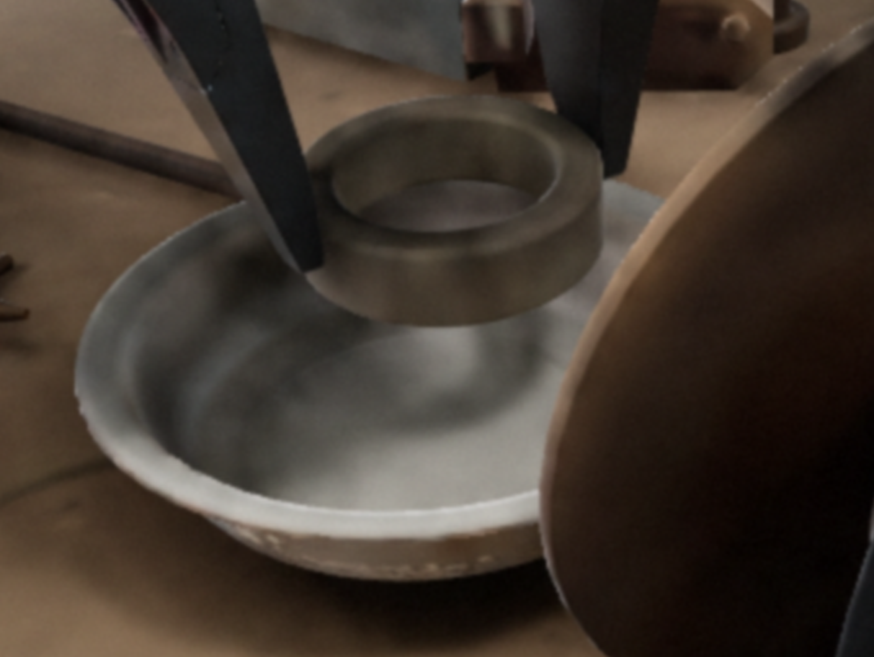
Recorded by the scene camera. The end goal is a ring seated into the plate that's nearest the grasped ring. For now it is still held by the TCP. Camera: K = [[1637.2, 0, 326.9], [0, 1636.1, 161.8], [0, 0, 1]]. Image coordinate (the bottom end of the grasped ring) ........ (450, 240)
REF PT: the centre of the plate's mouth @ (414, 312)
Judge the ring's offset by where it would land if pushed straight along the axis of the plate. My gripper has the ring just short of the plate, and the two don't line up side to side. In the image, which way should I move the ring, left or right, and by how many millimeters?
Left, 6.7 mm
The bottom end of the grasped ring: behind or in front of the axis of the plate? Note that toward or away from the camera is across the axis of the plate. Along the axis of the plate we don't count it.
behind
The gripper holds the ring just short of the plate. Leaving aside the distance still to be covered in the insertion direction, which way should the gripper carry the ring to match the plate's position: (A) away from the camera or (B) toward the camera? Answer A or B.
B
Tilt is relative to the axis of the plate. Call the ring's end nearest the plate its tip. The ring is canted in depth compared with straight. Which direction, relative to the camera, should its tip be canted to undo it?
Toward the camera
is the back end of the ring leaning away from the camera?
no
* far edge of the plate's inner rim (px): (403, 170)
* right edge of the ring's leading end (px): (603, 226)
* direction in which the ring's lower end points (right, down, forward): [0.11, 0.86, 0.50]
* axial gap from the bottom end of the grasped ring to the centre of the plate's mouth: 2.6 mm
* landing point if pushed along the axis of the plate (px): (451, 254)
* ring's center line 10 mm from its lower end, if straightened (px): (445, 185)
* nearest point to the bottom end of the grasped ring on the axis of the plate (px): (412, 297)
